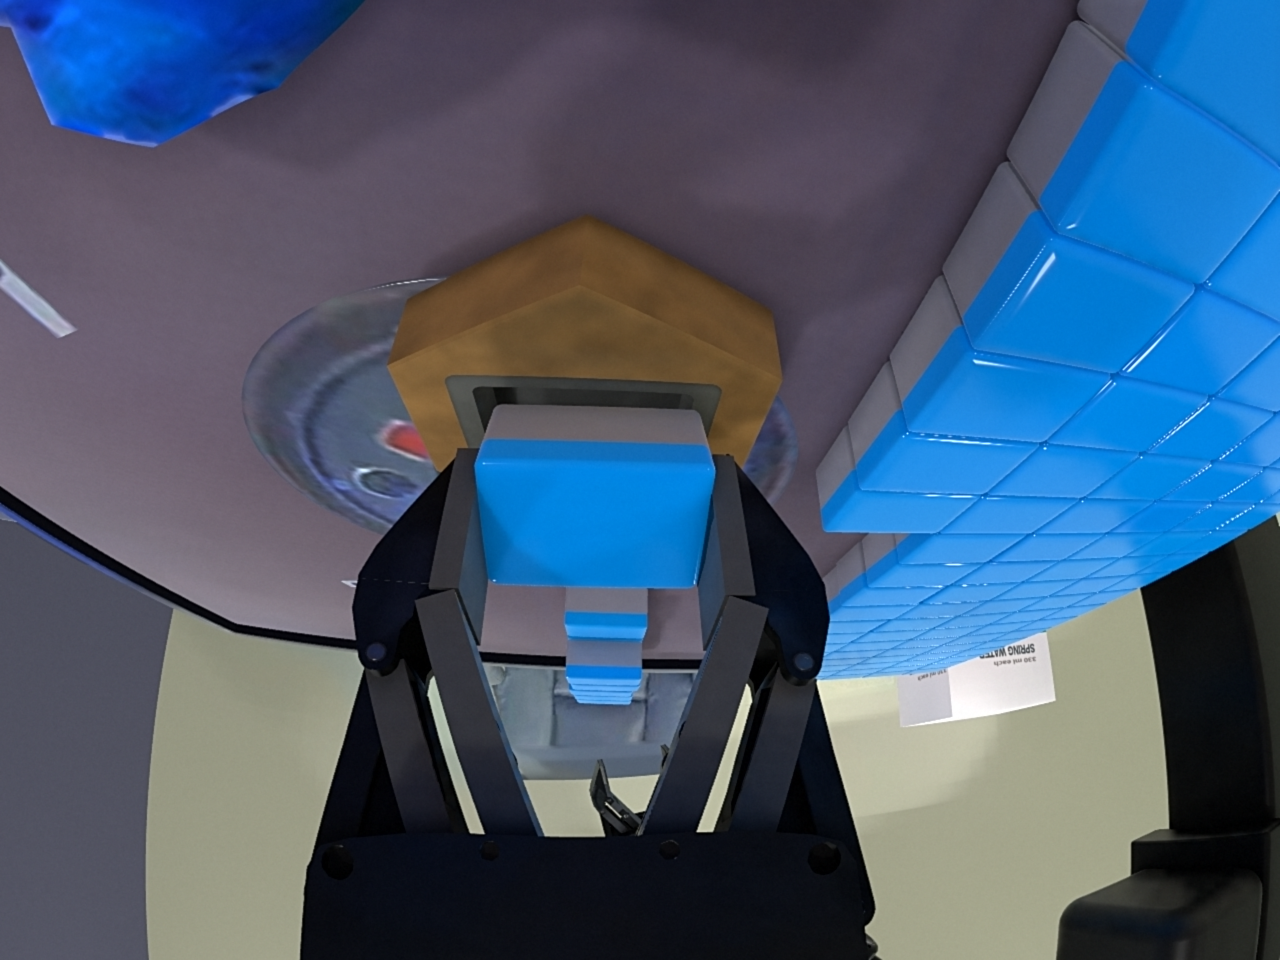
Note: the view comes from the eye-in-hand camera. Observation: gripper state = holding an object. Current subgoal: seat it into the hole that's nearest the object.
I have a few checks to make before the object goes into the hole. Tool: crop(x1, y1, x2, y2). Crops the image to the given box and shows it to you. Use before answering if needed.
crop(430, 230, 880, 680)
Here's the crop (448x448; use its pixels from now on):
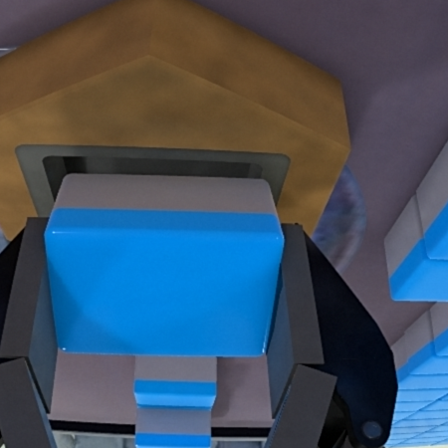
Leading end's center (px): (164, 235)
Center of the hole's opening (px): (152, 201)
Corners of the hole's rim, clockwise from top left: (40, 155), (264, 163), (244, 239), (63, 232)
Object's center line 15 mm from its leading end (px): (163, 269)
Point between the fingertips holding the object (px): (164, 248)
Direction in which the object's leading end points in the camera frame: [-0.05, -0.56, 0.83]
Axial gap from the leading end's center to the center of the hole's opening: 12 mm
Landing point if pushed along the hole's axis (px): (166, 197)

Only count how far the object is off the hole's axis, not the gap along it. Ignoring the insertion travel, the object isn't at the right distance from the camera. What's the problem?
It's too close to the camera.

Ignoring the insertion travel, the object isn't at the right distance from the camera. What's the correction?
Move it farther from the camera.

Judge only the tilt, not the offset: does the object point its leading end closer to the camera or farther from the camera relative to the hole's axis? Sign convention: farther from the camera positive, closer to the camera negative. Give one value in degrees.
29.6

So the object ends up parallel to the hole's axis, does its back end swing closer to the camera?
No
